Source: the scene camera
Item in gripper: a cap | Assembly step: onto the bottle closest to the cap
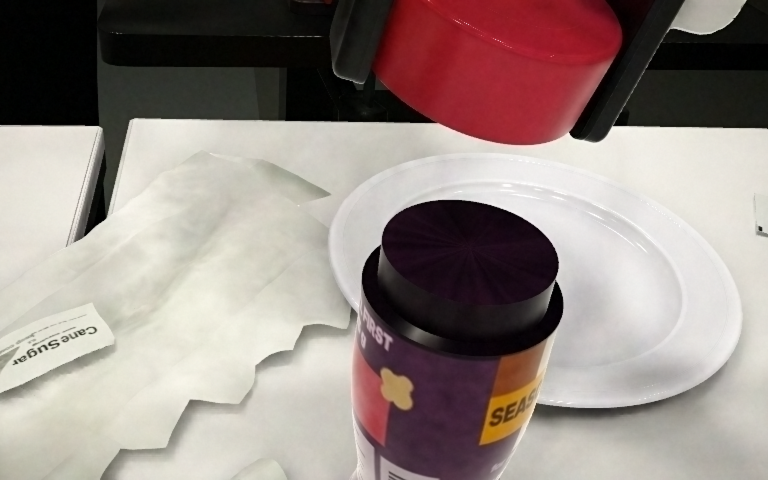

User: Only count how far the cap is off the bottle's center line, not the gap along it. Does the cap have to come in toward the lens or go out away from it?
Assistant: in

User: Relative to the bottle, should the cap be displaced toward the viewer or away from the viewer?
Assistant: Toward the viewer

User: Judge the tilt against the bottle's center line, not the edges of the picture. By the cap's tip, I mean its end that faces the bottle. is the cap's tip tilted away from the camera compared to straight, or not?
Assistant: yes

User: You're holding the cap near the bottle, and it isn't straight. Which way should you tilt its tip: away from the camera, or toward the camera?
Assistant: toward

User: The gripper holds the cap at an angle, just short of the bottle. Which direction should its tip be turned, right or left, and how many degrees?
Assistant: Right, 14 degrees

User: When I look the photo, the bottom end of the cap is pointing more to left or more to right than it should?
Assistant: left
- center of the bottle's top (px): (470, 247)
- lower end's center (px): (470, 69)
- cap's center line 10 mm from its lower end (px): (489, 28)
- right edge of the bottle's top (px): (560, 264)
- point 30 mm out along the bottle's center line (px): (493, 134)
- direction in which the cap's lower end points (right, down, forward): [-0.31, 0.67, 0.67]
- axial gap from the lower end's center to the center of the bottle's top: 41.2 mm
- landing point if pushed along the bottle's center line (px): (442, 228)
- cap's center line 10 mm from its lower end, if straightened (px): (478, 23)
